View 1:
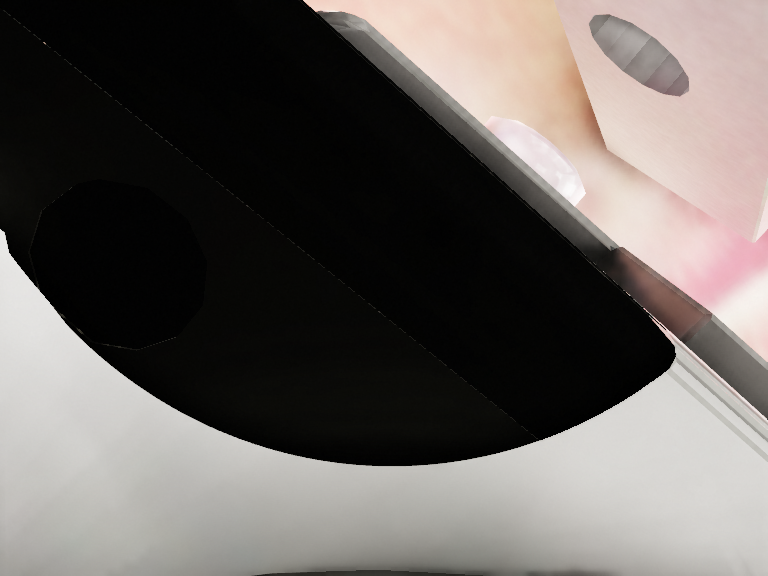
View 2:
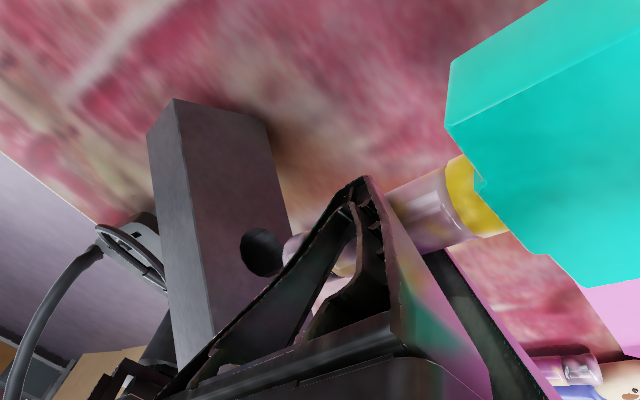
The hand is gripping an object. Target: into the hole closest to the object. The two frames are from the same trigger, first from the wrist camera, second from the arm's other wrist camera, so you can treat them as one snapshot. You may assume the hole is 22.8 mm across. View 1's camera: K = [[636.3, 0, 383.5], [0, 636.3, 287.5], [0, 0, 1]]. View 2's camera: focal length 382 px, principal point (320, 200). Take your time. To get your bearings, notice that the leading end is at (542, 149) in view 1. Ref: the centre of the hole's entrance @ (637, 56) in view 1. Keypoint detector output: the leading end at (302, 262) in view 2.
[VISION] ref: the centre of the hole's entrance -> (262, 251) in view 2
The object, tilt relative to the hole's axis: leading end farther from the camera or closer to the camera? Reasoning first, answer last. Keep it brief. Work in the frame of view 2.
If it were straight, the object would be seen about 44° from end-on
It's seen about 42° from end-on
Its rear end leans 44 - 42 = 2° closer to the camera, so its leading end points farther from the camera
=> Farther

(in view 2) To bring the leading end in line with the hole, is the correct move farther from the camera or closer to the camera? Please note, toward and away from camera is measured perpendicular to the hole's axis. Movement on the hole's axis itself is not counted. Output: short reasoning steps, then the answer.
View 2: leading end at (302, 262), hole at (262, 251)
View 1: leading end at (542, 149), hole at (637, 56)
Let g be the gap along the axis, d the offset away from view 2's camera, and s the offset downward in view 2
s ≈ 11.2 mm
In view 2 it looks 10.7 mm out along the axis: 0.64 g + 0.77 d - 0.04 s = 10.7
In view 1 it looks 20.2 mm out along the axis: 0.94 g + 0.22 d - 0.25 s = 20.2
Solving: g = 26.2 mm, d = -7.3 mm
=> Farther

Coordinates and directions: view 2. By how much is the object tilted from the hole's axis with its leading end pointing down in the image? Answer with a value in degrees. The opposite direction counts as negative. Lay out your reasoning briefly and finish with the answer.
Leading end at (302, 262)
50 mm back along its center line: (412, 219)
If it were straight, that would be at (411, 209)
The difference has a component of 9.1 px down in the image
At about 3.52 px/mm, that's 9.1 / 3.52 = 2.6 mm
Its rear end leans asin(2.6 / 50) = 3° that way, so its leading end points up in the image
=> -3
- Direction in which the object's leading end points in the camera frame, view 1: [0.64, -0.76, -0.09]
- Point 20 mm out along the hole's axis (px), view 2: (290, 235)
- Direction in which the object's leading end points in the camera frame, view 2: [-0.66, 0.35, 0.66]
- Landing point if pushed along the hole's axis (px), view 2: (263, 281)
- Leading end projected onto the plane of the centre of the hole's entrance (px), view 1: (645, 25)
